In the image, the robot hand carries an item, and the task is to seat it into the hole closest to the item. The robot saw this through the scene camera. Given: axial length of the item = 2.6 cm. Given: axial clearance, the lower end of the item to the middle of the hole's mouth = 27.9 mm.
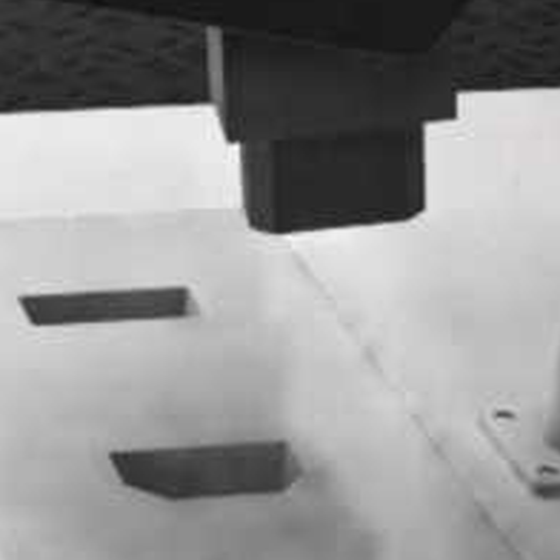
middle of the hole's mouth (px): (211, 469)
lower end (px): (334, 211)
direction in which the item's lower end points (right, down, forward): [0.10, 0.85, 0.51]
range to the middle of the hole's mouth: 29.2 cm
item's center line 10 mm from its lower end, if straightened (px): (346, 110)
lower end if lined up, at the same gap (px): (237, 208)
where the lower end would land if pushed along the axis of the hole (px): (304, 472)

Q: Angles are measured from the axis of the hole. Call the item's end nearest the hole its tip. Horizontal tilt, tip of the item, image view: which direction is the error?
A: Right

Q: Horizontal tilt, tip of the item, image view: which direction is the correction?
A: Left

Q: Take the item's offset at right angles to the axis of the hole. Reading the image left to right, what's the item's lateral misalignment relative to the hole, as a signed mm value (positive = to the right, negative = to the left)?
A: +9.0 mm

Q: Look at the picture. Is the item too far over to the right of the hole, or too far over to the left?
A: right
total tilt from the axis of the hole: 7.8°
